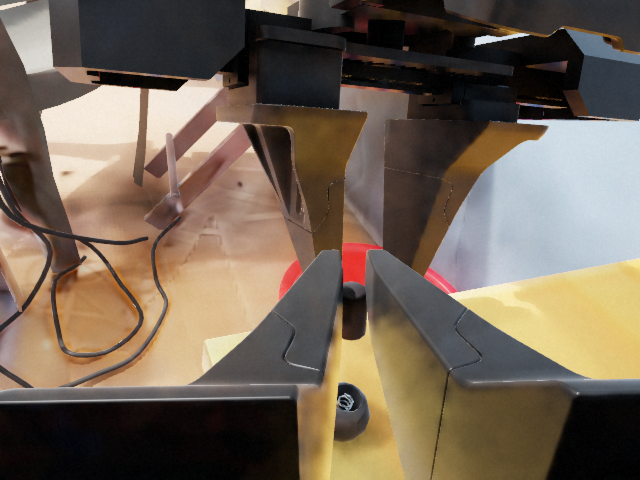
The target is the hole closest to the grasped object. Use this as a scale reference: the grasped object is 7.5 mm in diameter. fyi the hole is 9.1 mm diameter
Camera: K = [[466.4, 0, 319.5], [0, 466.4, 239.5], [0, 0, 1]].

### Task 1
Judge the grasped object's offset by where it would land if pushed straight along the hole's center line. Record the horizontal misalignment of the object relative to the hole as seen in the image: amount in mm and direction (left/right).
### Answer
5 mm left
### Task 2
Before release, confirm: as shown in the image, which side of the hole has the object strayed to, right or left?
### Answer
Left
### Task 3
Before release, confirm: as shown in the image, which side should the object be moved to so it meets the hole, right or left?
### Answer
Right
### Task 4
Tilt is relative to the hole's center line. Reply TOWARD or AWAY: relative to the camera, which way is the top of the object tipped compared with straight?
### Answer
AWAY
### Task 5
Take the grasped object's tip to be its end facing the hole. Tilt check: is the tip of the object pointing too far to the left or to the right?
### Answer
right
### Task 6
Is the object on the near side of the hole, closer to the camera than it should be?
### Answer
Yes
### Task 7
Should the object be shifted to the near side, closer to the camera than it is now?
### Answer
No
